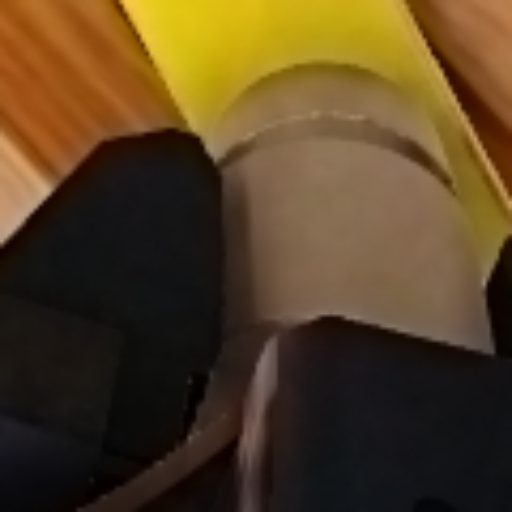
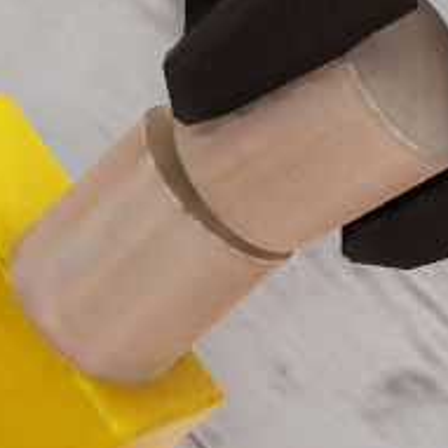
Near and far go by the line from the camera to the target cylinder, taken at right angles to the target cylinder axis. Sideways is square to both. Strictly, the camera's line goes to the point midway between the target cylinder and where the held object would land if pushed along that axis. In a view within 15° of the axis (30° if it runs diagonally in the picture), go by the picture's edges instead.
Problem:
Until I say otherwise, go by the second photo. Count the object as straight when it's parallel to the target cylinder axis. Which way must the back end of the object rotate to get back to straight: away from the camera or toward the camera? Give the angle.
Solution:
Away from the camera, 11°

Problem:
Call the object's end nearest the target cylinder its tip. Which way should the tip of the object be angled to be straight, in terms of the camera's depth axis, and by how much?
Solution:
Toward the camera, 11°

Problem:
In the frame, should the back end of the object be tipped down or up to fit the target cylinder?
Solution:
up

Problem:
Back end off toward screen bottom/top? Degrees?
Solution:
Toward screen bottom, 10°
